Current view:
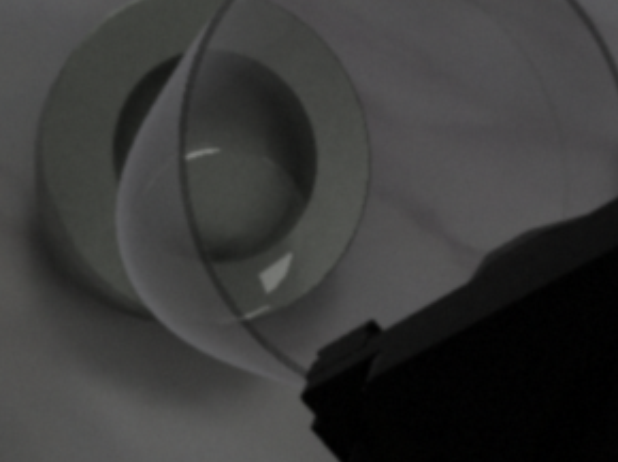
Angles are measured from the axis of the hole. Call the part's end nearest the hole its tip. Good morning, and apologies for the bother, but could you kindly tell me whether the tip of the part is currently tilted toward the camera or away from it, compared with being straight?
Away
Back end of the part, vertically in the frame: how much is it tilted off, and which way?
4°, up
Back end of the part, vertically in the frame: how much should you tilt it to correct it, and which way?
4°, down
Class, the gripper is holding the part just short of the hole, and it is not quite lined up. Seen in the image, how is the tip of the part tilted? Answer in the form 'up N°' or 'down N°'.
down 4°
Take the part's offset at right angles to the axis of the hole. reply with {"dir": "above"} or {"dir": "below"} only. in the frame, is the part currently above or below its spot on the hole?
{"dir": "below"}
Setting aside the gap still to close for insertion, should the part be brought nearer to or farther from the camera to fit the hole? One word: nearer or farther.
farther
